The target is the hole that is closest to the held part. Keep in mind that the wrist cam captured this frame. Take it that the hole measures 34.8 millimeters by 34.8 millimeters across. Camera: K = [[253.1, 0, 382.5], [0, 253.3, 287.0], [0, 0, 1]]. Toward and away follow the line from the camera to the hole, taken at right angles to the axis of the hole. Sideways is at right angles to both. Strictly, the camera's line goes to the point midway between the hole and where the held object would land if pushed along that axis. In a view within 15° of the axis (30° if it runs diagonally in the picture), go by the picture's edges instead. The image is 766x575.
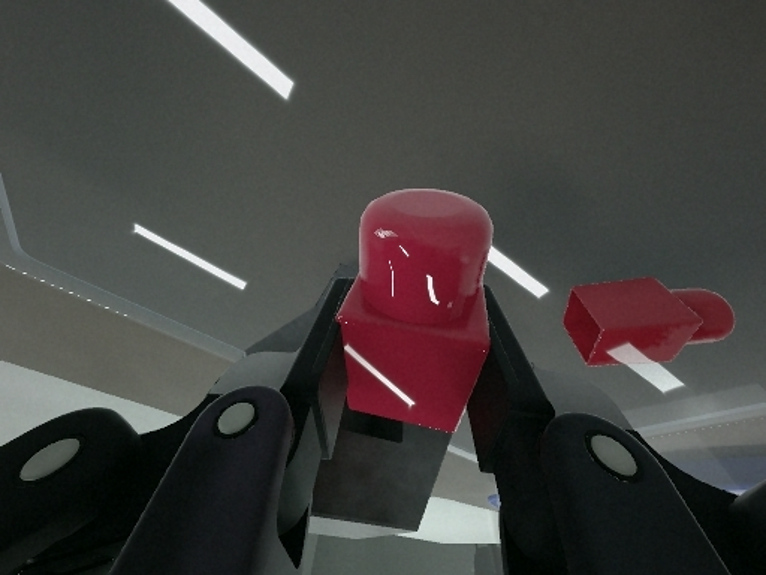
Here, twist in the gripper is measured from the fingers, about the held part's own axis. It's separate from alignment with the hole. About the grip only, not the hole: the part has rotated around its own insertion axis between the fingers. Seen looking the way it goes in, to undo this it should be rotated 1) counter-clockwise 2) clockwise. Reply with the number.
1

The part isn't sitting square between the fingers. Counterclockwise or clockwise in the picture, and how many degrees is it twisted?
Clockwise, 8°

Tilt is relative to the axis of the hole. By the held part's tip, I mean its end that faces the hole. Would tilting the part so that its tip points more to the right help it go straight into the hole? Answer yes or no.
no

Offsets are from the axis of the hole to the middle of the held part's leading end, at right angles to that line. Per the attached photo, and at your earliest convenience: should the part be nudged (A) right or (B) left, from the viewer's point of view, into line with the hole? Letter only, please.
B

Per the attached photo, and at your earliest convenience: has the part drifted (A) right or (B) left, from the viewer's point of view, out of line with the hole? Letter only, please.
A

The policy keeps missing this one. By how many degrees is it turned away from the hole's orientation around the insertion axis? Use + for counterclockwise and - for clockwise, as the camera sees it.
-10°
